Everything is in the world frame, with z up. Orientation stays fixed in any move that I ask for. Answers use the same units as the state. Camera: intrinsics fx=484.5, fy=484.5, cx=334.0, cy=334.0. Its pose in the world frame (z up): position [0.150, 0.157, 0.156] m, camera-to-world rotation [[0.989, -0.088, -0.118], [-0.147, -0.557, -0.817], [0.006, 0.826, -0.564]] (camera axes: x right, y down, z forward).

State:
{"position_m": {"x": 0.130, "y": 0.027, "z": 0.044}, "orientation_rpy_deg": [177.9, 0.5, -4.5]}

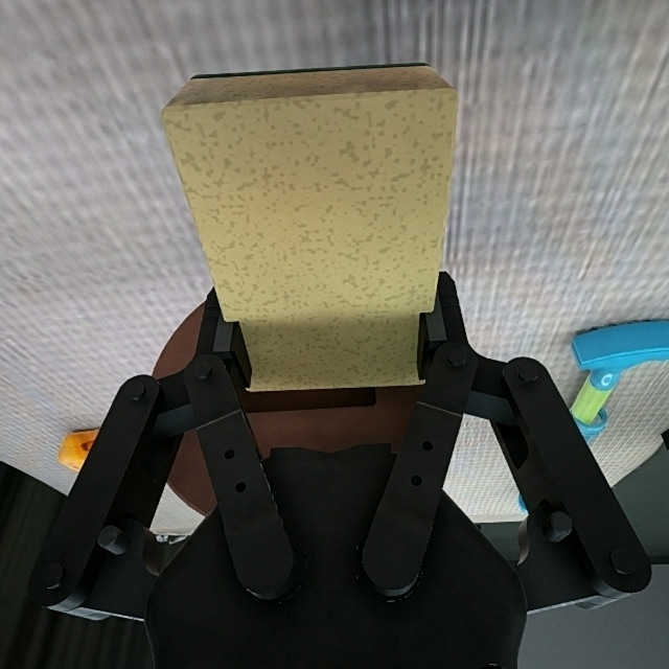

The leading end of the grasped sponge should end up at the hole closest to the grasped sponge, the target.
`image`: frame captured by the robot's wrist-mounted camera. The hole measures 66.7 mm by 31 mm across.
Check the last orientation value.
[177.9, 0.5, -4.5]
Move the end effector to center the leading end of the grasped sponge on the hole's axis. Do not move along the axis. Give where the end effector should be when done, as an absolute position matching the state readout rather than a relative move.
{"x": 0.111, "y": 0.027, "z": 0.046}
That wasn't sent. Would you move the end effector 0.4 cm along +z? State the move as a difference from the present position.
{"x": 0.000, "y": 0.000, "z": 0.004}
